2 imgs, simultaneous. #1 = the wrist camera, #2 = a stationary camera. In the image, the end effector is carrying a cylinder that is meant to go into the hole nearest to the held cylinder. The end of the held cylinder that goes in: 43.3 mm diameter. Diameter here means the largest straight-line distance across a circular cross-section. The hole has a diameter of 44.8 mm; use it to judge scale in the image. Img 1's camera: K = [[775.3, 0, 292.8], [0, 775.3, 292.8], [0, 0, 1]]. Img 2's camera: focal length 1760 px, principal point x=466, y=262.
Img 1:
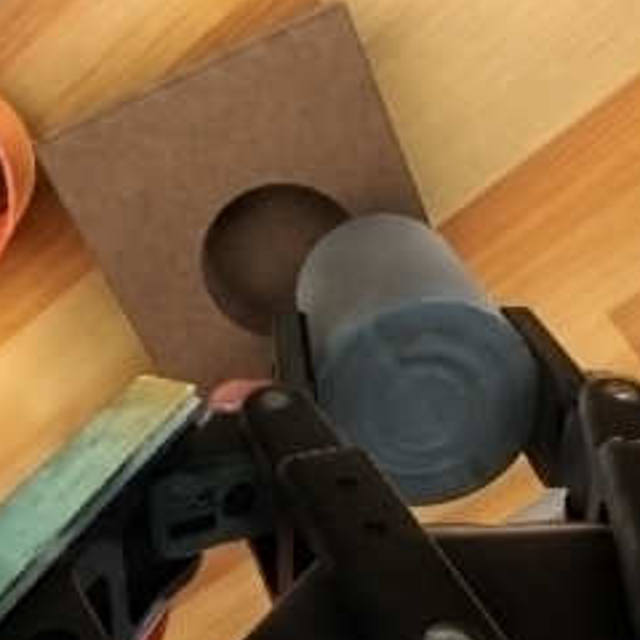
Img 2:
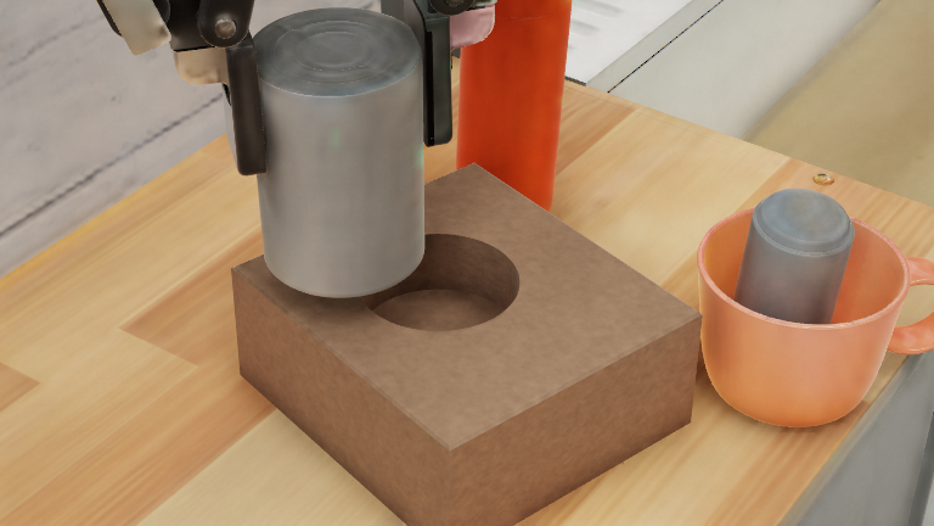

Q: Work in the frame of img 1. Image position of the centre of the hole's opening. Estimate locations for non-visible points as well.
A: x=283, y=263
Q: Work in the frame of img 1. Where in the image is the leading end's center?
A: x=379, y=294
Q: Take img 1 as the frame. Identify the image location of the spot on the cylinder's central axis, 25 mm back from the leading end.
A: x=394, y=331
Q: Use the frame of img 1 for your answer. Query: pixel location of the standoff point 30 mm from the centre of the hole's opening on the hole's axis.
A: x=284, y=305
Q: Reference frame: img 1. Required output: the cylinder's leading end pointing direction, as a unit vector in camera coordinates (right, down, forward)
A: [-0.04, -0.35, 0.94]
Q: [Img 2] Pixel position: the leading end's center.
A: x=344, y=249
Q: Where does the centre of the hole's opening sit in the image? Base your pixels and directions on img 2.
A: x=438, y=280
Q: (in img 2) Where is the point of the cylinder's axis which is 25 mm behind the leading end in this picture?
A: x=340, y=172
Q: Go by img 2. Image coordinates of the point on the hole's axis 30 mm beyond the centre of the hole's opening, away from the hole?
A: x=438, y=189
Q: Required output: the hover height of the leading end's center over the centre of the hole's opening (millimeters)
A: 12.3
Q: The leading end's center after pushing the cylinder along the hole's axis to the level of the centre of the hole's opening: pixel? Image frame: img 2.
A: x=345, y=285
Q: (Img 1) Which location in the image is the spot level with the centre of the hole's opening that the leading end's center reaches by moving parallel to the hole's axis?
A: x=373, y=277
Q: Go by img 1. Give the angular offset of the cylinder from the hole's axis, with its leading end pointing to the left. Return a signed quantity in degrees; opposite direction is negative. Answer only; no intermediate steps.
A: +1
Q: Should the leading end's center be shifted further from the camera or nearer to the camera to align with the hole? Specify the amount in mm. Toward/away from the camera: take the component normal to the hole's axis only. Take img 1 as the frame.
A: 8.8 mm nearer
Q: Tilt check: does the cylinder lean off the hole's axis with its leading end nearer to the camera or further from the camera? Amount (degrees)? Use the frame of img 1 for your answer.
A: 1 degree further
